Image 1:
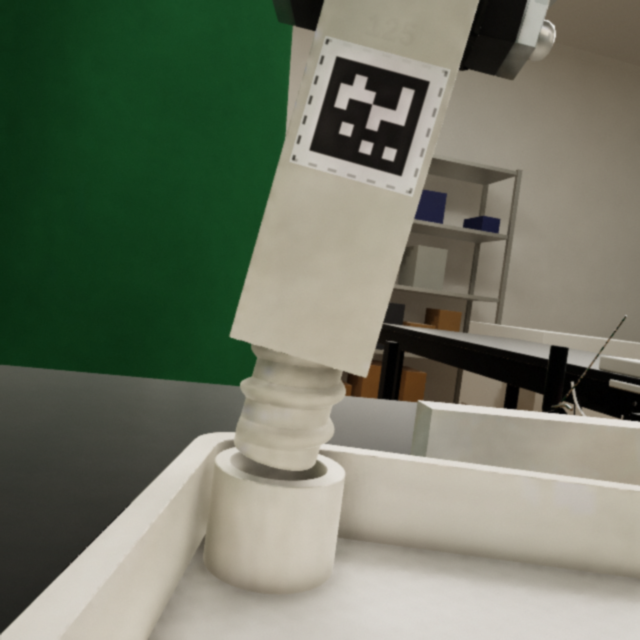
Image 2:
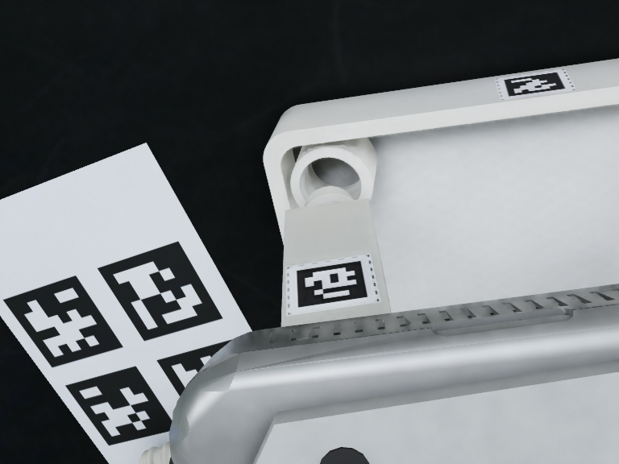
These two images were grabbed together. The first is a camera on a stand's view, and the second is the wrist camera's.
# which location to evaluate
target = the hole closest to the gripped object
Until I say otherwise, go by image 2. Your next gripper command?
Tilt the gripped object's rear end 9° left and 3° away from the camera, pivoting on its leading end. Move the gripped object 2 mm left and 7 mm toward the camera. Then slide it straight in.
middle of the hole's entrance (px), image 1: (279, 463)
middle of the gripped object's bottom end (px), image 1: (273, 454)
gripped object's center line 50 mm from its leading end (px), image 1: (333, 251)
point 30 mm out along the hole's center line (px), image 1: (293, 345)
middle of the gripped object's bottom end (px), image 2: (329, 208)
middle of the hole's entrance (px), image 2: (330, 185)
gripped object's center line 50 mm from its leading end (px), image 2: (335, 275)
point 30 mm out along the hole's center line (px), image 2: (320, 222)
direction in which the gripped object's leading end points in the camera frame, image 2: [-0.01, -0.48, 0.88]
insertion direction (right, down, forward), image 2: [0.14, -0.49, 0.86]
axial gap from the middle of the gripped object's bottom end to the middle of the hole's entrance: 4 mm
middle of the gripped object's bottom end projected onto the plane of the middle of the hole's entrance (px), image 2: (331, 203)
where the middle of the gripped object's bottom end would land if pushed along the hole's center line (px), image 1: (271, 472)
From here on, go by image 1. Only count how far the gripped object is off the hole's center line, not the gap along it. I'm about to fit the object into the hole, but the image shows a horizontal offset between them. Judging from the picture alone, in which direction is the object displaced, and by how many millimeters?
Left, 2 mm.
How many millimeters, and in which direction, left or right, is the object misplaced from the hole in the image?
2 mm, left
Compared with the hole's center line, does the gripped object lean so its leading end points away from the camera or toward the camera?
away
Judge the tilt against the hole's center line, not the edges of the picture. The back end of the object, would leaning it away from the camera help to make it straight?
Yes
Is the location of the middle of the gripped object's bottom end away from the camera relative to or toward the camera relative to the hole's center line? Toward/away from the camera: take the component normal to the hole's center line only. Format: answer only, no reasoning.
toward
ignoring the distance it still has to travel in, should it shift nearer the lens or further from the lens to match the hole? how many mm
further from the lens, 7 mm
